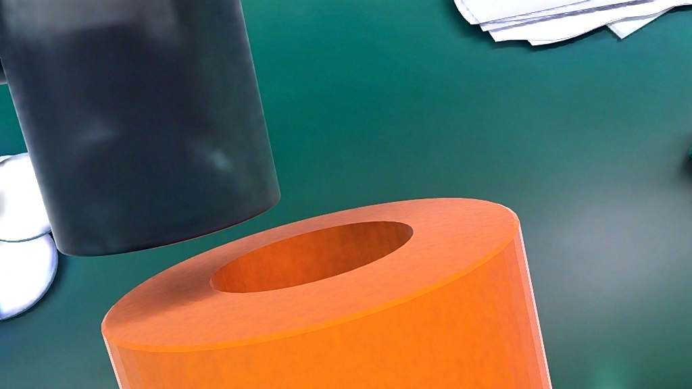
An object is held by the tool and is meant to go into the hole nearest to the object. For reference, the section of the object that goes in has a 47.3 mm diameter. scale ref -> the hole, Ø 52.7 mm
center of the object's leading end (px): (176, 223)
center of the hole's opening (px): (312, 252)
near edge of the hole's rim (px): (332, 276)
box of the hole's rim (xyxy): [209, 221, 412, 293]
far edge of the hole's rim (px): (298, 235)
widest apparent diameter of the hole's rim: 210 px
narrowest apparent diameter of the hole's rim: 49 px
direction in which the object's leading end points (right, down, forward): [0.17, 0.96, 0.20]
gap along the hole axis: 17.4 mm
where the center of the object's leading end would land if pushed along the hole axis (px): (198, 296)
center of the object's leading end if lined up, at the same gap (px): (295, 186)
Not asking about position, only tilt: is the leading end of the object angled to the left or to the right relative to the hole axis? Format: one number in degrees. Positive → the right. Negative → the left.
-3
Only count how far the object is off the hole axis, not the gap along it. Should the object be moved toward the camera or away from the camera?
away from the camera
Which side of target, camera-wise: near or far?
Near.
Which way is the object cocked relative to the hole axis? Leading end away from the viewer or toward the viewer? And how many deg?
away, 4 degrees
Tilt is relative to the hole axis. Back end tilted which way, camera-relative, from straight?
Toward the camera.
